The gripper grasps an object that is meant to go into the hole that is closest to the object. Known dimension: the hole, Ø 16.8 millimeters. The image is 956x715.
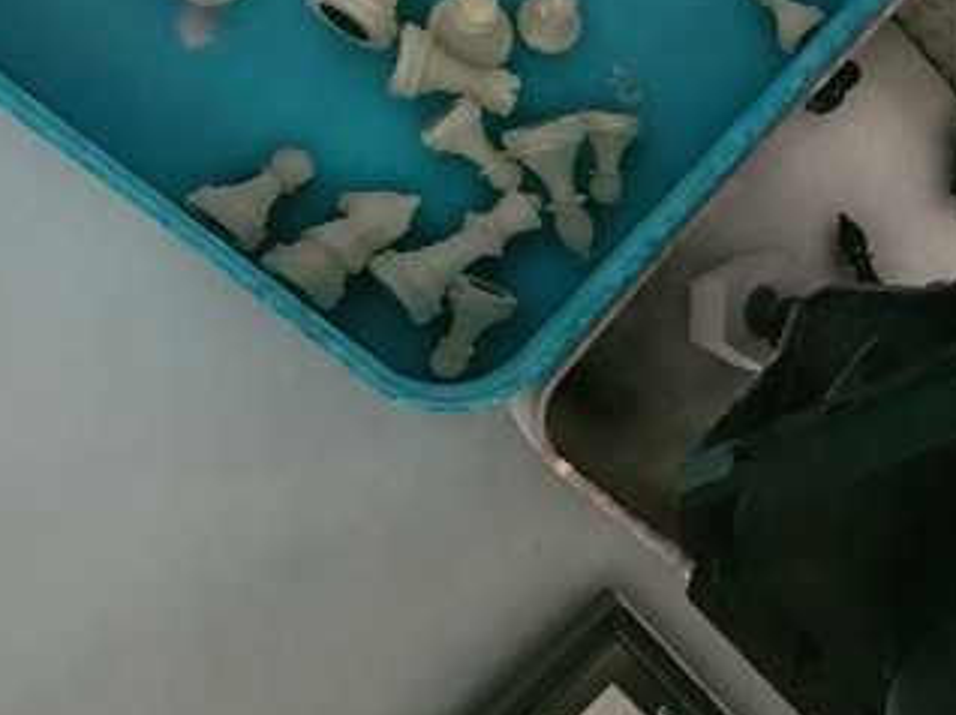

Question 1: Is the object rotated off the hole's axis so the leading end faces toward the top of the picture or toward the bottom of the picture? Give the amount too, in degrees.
Can't tell exactly from this view: somewhere between 25 deg up and 6 deg down. A closer look or another angle would help.

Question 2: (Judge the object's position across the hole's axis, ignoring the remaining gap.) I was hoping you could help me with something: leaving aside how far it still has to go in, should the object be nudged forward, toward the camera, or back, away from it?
forward

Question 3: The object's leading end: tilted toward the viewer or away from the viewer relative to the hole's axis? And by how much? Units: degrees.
Unclear from this view: somewhere between 8 deg toward and 23 deg away. I'd look again from closer, or from another side.

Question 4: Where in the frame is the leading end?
[790, 325]

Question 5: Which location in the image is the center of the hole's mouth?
[774, 312]

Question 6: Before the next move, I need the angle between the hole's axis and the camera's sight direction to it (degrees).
23

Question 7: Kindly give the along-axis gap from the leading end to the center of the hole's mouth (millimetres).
0.7

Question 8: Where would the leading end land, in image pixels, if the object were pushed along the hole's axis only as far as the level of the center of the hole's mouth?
[789, 325]
